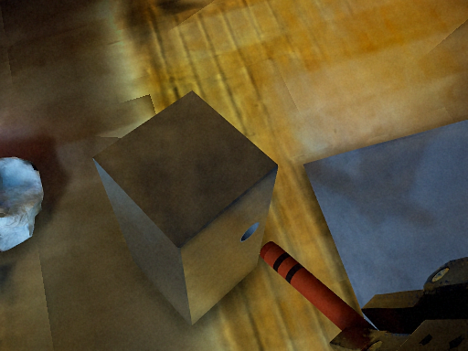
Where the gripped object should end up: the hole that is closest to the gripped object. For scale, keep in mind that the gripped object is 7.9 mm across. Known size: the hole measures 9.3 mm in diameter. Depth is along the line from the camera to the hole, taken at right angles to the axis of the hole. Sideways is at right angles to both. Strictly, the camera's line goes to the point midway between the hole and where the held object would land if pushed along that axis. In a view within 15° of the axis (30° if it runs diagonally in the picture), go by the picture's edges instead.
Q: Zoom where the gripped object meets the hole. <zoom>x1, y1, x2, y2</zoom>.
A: <zoom>200, 200, 310, 310</zoom>
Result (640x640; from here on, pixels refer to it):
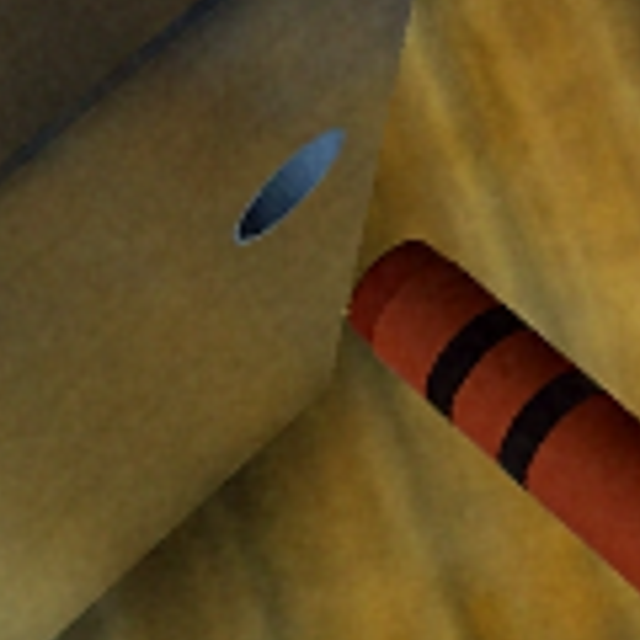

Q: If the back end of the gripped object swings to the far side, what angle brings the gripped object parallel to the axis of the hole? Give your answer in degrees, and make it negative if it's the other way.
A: 15

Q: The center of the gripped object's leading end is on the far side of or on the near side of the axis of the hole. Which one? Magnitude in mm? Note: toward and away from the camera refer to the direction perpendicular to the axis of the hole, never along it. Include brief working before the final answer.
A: Leading end at [385, 282], hole at [289, 186]
Gap along the axis ≈ 9.1 mm
Pushed straight in, it lands at [287, 187]
Its miss has a component of 1.0 px to the near side
Scale that way ≈ 3.83 px/mm
Offset = 1.0 / 3.83 = 0.3 mm
So: 0.3 mm to the near side

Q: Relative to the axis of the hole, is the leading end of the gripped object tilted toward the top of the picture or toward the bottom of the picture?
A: Down
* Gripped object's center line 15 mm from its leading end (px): [550, 427]
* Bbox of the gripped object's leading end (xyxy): [343, 235, 427, 328]
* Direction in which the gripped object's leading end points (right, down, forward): [-0.64, -0.51, 0.57]
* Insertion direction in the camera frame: [-0.69, -0.63, 0.35]
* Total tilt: 15°
